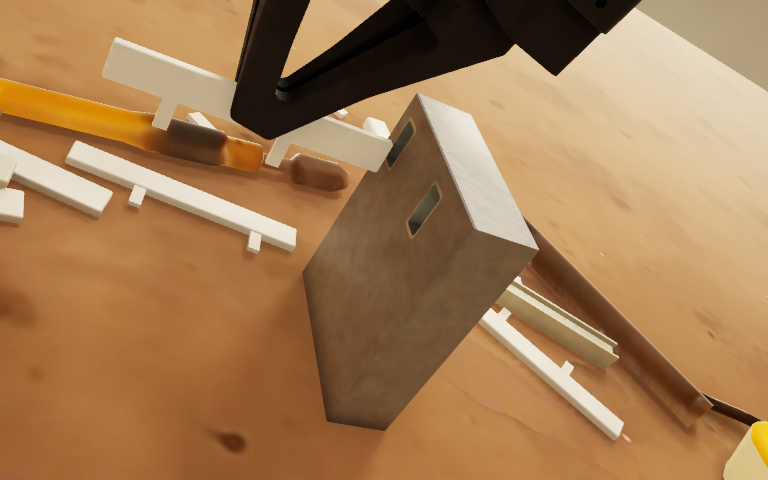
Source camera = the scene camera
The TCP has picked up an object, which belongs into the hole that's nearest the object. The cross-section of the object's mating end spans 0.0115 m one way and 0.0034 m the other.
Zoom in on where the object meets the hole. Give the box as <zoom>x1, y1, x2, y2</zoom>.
<zoom>260, 70, 420, 230</zoom>
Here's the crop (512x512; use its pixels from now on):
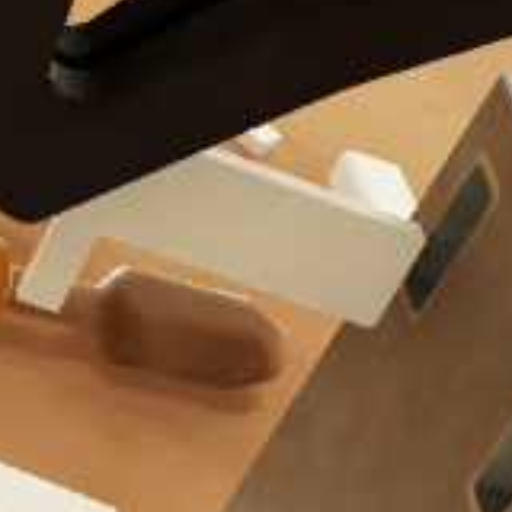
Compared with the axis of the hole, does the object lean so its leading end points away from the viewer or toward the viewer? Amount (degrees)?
1° toward
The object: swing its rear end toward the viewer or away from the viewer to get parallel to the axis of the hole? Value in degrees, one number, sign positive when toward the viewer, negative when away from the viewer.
1
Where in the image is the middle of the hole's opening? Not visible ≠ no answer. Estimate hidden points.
(447, 238)
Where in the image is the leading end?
(398, 278)
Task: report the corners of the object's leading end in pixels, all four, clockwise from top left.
(423, 222), (430, 241), (373, 332), (367, 313)
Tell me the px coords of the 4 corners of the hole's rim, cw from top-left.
(478, 158), (494, 198), (416, 318), (402, 276)
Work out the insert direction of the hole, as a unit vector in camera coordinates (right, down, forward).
[0.85, 0.26, 0.46]
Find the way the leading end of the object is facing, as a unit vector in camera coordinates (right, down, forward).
[0.86, 0.26, 0.44]
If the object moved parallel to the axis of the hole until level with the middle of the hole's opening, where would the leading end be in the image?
(427, 288)
